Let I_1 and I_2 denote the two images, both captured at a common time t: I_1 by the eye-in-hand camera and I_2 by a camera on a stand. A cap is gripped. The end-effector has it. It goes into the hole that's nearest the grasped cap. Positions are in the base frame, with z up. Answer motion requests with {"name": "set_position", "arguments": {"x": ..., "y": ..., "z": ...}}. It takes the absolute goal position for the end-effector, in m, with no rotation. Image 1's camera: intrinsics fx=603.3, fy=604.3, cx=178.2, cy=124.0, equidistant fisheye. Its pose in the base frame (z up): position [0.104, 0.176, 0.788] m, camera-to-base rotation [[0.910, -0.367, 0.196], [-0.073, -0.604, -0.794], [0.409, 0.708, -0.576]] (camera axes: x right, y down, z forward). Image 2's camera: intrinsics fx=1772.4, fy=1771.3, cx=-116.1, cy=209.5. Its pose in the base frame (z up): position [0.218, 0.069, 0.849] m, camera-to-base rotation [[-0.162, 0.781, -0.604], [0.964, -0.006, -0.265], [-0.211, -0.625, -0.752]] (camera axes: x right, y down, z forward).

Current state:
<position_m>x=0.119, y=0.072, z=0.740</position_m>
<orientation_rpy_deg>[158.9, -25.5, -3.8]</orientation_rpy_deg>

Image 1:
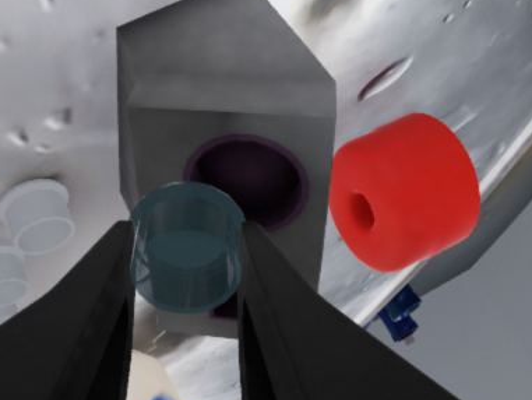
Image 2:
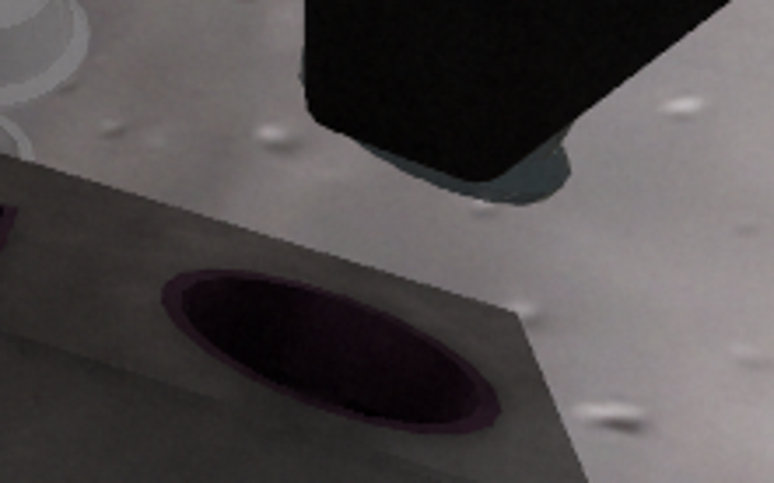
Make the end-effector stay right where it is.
{"name": "set_position", "arguments": {"x": 0.119, "y": 0.072, "z": 0.740}}
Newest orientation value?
[158.9, -25.5, -3.8]
